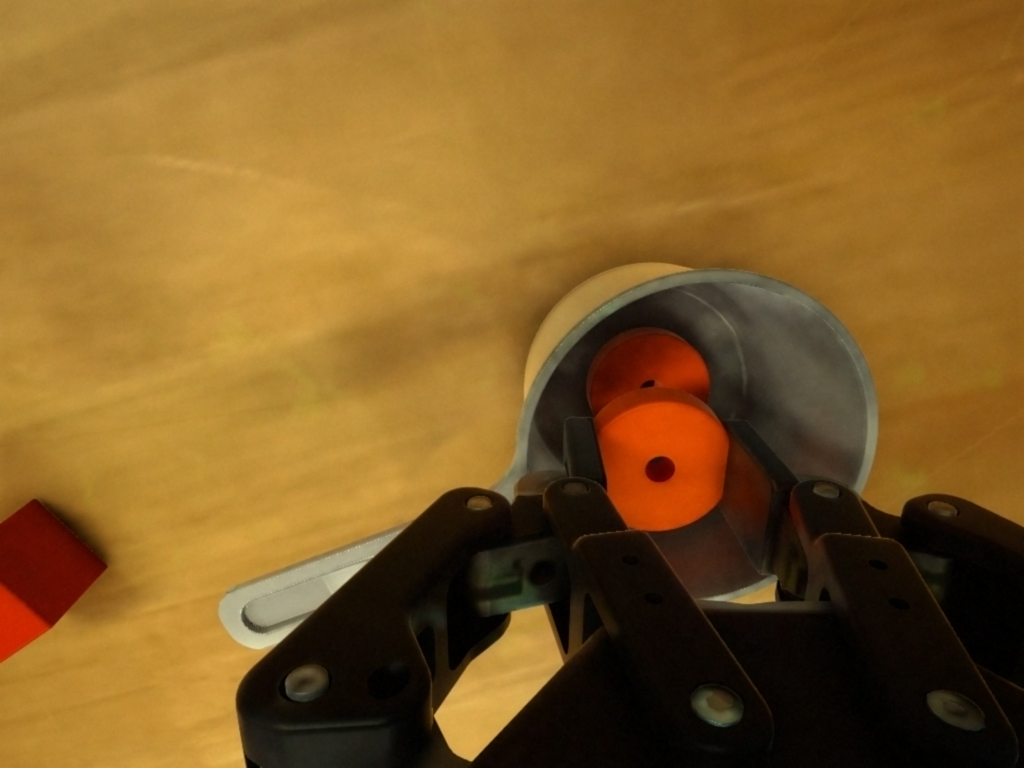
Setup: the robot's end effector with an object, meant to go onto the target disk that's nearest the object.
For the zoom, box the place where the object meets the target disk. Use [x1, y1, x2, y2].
[490, 280, 800, 590]
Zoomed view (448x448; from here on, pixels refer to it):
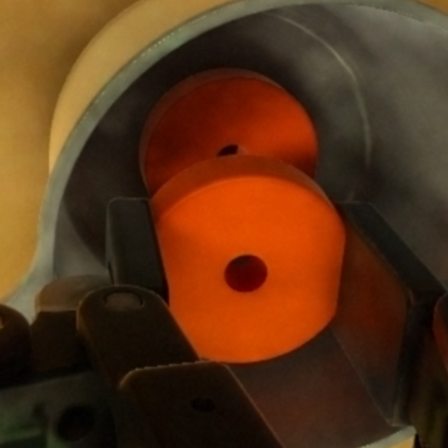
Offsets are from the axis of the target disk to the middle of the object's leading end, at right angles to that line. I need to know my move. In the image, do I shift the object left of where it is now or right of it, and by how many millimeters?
Right of it, 7.0 mm
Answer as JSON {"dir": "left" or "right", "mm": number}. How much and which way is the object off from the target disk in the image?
{"dir": "left", "mm": 7.0}
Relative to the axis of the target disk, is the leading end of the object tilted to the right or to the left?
Right
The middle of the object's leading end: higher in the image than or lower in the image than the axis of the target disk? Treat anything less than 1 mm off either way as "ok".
Lower
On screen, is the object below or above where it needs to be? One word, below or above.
below
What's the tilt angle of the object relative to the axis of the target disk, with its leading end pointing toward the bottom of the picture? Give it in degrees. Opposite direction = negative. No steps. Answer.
-4
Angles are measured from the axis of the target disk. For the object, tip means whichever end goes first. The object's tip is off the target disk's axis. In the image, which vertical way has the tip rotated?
Up
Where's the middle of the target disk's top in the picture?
(232, 163)
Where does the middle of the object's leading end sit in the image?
(234, 246)
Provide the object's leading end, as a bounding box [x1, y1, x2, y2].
[133, 152, 337, 333]
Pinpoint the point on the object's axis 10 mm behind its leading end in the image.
(245, 274)
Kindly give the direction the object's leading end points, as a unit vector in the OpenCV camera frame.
[0.02, -0.37, 0.93]
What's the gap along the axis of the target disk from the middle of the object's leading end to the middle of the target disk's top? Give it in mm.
30.4 mm
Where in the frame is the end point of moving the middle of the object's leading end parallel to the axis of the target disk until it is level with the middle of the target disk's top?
(198, 188)
